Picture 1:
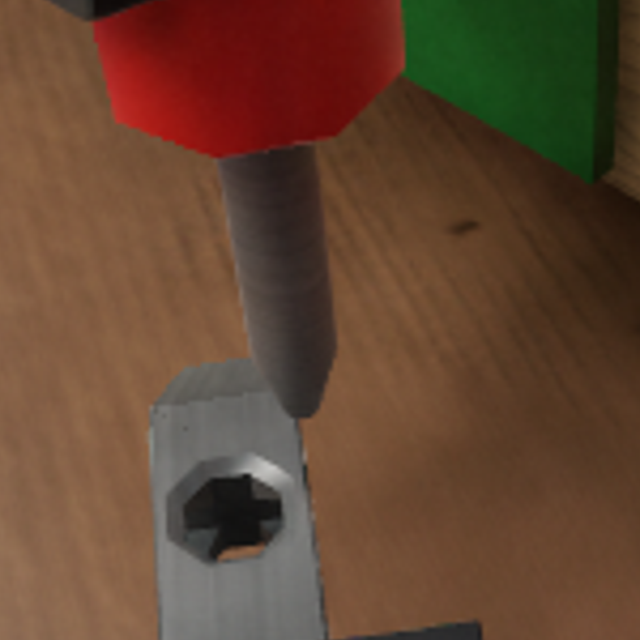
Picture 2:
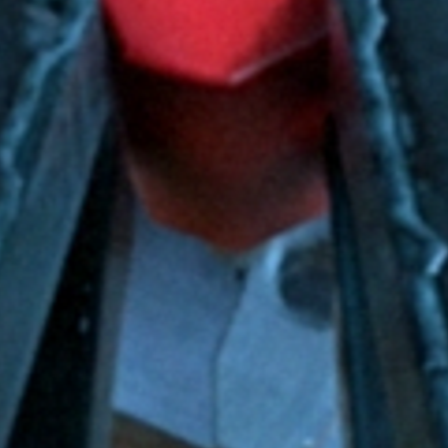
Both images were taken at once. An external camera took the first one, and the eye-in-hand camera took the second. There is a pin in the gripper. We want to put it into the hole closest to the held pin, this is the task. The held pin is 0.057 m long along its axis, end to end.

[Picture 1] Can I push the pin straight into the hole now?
Not yet. Move the pin 6 mm left and 2 mm towards the camera. Then guide it straight in.
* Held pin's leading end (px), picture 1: (301, 407)
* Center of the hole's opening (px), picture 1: (230, 508)
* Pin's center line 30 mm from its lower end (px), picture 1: (246, 27)
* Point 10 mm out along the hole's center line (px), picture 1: (209, 416)
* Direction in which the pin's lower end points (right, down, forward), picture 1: [0.20, 0.66, 0.73]
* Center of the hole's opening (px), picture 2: (317, 275)
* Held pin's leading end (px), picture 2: (241, 254)
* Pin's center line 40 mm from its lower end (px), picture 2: (229, 69)
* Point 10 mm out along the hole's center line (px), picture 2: (322, 240)
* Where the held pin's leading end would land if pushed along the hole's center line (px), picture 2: (241, 276)
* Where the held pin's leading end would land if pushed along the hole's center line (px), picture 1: (310, 466)
